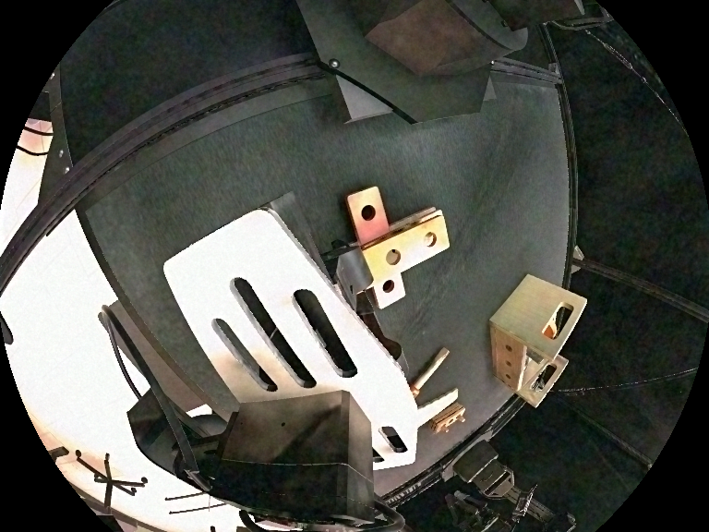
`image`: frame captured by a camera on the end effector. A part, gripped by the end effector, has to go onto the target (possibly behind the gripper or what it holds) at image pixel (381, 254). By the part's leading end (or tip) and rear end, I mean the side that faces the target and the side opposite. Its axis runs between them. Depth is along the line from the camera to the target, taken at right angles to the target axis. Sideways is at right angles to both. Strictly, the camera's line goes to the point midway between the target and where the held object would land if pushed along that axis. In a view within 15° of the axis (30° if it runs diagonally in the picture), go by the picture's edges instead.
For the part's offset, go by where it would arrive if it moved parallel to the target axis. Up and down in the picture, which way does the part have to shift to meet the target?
Down
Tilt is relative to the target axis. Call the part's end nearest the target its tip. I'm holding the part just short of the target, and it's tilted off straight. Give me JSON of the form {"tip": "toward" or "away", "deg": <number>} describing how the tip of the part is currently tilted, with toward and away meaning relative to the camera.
{"tip": "away", "deg": 6}
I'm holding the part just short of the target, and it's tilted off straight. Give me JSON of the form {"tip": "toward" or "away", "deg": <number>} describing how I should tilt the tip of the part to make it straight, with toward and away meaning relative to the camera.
{"tip": "toward", "deg": 6}
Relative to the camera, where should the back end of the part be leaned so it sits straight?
Away from the camera
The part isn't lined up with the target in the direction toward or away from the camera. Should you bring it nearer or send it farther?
Farther
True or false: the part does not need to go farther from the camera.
False
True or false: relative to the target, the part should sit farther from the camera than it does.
True
